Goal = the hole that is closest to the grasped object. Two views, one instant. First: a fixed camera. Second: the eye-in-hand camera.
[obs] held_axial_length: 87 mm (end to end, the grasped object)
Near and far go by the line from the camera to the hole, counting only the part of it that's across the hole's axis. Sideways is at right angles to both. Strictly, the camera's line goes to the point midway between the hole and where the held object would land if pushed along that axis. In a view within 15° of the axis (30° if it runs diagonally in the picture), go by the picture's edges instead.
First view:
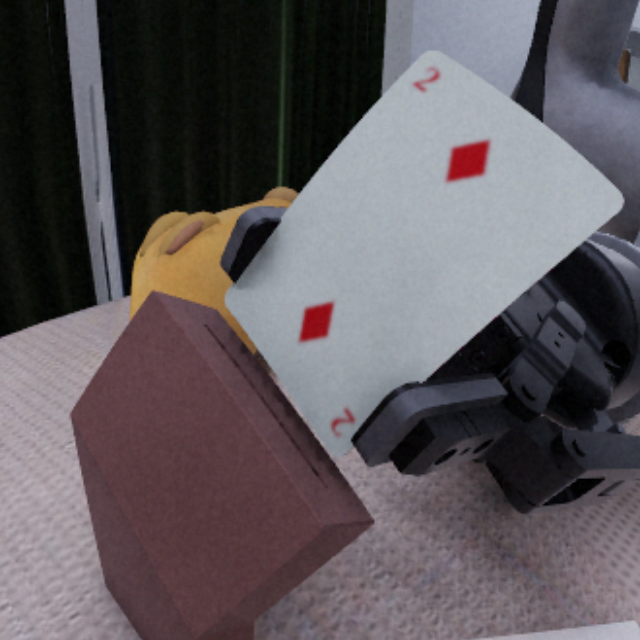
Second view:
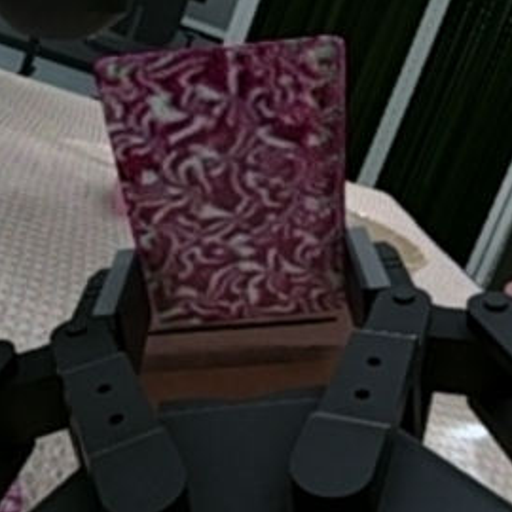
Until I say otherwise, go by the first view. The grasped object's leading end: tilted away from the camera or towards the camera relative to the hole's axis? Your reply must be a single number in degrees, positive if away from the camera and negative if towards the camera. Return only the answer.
8

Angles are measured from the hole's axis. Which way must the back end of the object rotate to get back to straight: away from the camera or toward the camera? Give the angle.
Away from the camera, 8°

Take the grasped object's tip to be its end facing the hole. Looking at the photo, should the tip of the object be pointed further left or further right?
It should be pointed further left.

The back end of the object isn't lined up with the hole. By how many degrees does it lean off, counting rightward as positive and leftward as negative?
-2°

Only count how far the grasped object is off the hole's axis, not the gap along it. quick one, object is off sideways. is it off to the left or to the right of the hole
to the left

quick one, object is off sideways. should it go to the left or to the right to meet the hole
to the right

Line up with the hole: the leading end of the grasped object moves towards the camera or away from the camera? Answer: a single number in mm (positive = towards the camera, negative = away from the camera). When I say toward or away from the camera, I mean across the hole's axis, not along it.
3

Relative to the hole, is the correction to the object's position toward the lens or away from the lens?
Toward the lens
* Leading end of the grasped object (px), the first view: [275, 372]
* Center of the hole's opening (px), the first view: [261, 397]
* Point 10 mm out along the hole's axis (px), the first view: [287, 369]
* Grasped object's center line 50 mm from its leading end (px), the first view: [409, 223]
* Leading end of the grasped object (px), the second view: [250, 317]
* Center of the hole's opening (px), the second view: [241, 326]
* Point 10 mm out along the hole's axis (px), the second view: [239, 306]
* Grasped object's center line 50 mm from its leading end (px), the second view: [234, 180]
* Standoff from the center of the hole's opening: 6 mm
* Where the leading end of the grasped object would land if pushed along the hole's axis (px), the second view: [251, 330]
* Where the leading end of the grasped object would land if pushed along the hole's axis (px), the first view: [259, 390]

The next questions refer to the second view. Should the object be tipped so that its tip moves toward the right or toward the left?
Its tip should move toward the left.

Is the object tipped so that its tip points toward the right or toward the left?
Its tip points toward the right.
